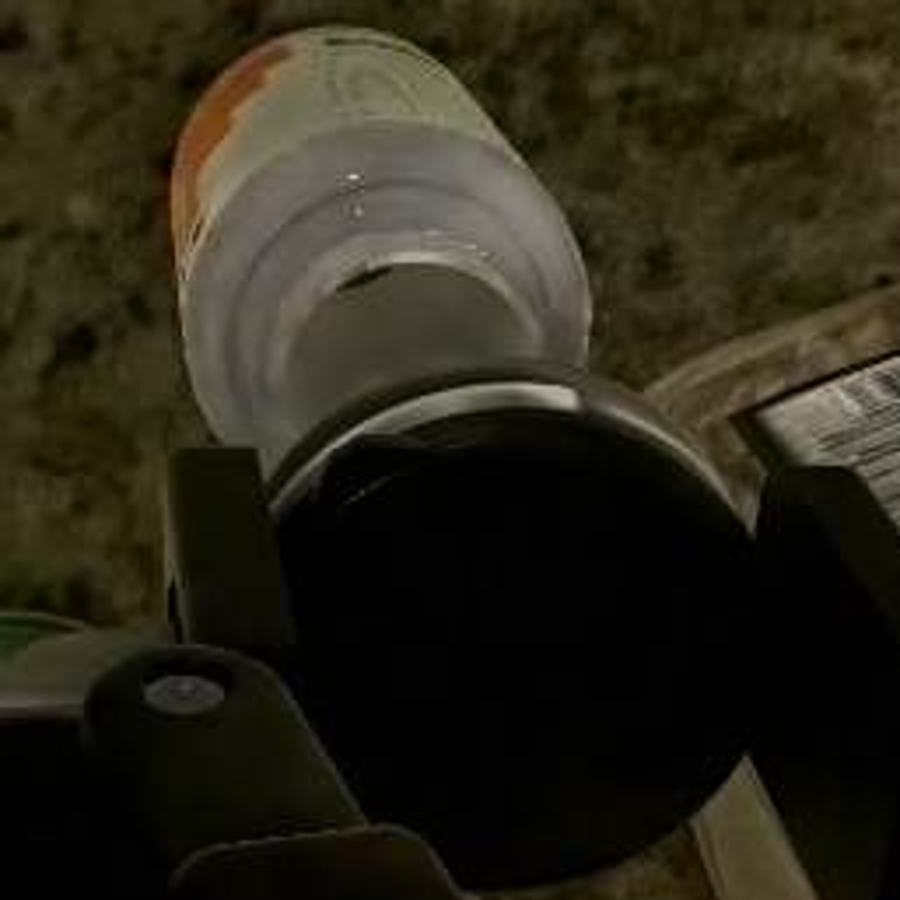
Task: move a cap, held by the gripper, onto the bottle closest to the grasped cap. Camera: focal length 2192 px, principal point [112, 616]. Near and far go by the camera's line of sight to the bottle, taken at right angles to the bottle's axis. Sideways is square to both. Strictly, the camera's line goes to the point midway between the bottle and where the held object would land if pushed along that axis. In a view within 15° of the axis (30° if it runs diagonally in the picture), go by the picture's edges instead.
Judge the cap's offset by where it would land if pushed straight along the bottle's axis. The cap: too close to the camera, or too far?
Too close

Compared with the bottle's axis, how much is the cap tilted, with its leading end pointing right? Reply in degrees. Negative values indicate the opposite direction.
2.7
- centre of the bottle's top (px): [410, 388]
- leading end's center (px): [482, 590]
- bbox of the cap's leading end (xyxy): [231, 355, 739, 801]
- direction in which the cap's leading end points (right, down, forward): [0.02, -0.47, 0.88]
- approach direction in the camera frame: [0.00, -0.40, 0.92]
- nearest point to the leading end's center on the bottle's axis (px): [527, 685]
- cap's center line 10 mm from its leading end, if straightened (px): [503, 642]
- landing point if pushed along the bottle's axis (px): [376, 317]
